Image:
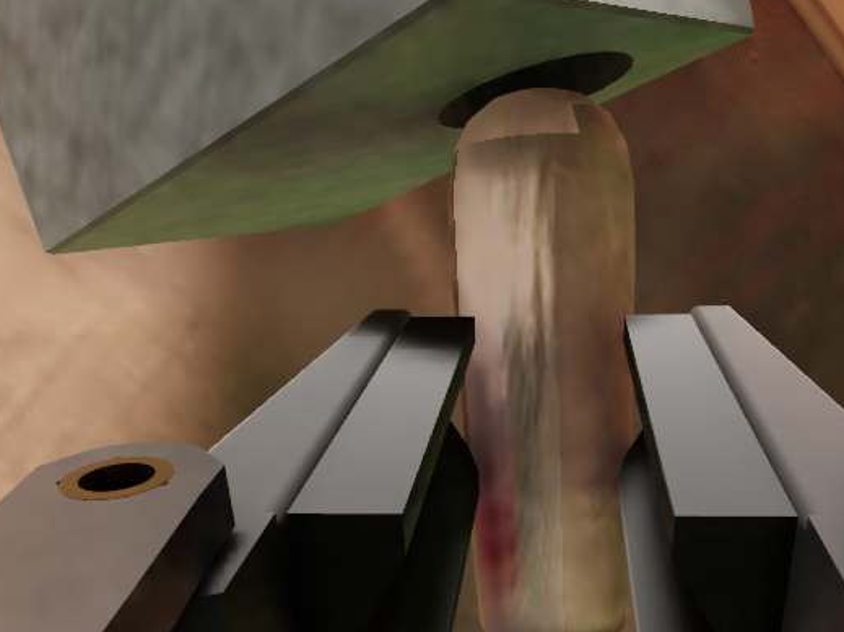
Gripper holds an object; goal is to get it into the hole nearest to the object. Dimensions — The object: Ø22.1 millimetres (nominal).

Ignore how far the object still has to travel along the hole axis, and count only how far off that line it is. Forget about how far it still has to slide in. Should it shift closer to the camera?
No

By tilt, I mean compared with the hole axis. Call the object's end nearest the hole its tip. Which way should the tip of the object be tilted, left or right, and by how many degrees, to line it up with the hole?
Left, 12 degrees

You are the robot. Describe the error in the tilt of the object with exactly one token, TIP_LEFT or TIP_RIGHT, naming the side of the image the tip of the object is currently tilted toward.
TIP_RIGHT
